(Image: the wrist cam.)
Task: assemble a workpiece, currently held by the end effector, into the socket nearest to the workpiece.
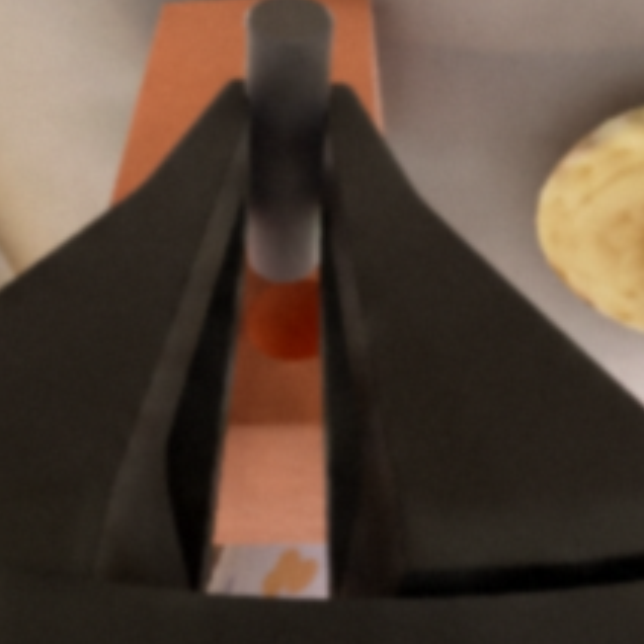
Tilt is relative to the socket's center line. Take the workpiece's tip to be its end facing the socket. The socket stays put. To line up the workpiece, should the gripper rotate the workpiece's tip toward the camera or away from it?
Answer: Rotate the tip 3° toward the camera.

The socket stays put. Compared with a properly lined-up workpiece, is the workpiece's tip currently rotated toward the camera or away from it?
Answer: The tip is rotated 3° away from the camera.

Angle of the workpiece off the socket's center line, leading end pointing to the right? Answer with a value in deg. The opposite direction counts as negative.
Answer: -9

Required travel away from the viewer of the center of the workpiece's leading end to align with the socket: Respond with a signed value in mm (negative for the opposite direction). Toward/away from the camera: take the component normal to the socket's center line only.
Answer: -4

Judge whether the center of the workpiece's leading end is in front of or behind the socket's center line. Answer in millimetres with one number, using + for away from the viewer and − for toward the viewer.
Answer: 4

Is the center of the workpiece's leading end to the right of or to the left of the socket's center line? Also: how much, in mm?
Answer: 0 mm
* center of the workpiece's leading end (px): (283, 261)
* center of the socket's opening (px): (297, 318)
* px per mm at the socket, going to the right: 6.7
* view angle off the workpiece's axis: 38°
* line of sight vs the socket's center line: 36°
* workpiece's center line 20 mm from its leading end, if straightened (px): (261, 165)
